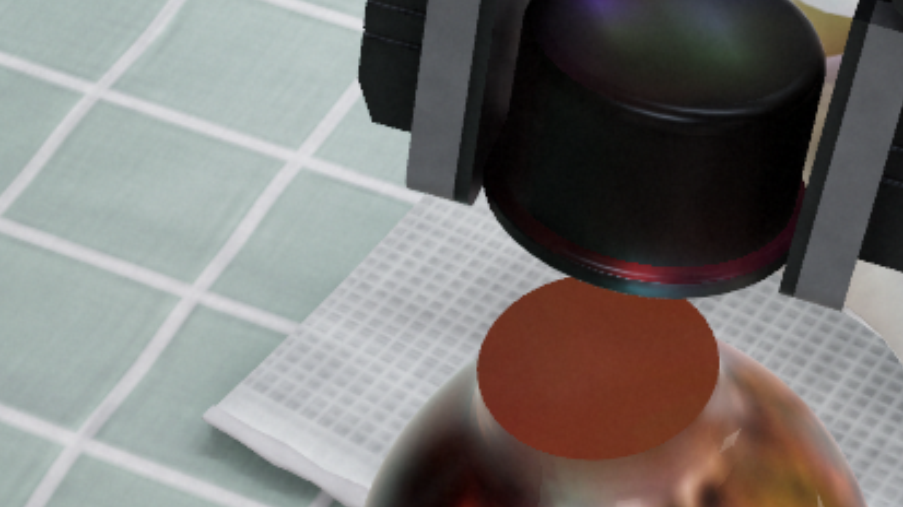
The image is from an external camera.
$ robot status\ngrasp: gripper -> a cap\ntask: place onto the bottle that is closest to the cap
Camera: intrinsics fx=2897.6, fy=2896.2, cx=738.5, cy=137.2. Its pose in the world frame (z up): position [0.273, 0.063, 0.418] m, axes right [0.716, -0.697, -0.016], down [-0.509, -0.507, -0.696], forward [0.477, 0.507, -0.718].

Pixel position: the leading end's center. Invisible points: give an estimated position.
x=645, y=196
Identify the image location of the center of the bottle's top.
x=598, y=363
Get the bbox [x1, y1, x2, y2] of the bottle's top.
[476, 272, 718, 461]
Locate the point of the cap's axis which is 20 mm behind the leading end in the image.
x=676, y=35
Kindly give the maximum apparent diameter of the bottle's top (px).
242 px
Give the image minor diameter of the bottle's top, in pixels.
186 px
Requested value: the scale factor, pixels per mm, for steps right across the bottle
9.3
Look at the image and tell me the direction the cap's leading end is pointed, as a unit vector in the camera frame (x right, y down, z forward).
[-0.17, 0.81, 0.57]
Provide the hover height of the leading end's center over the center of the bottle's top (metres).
0.0245 m
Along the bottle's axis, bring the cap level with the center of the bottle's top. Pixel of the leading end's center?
x=654, y=350
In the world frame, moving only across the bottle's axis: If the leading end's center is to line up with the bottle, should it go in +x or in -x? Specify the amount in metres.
-x, 0.0055 m
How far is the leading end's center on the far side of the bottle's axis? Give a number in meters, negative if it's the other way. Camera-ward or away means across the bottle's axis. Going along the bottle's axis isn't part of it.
+0.0013
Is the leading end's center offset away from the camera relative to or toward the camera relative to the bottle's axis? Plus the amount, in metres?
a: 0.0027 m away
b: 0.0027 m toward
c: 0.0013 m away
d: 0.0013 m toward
c
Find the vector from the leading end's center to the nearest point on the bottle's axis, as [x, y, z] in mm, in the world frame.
[-5.5, 2.9, 0.0]
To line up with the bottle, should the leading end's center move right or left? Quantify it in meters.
left, 0.0061 m
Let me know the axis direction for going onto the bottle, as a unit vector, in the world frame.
[0.00, 0.00, -1.00]
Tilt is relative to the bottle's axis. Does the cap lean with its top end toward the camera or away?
away
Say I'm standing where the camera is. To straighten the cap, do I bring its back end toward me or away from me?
Toward
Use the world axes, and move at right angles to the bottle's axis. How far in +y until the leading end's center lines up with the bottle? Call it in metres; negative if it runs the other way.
+0.0029
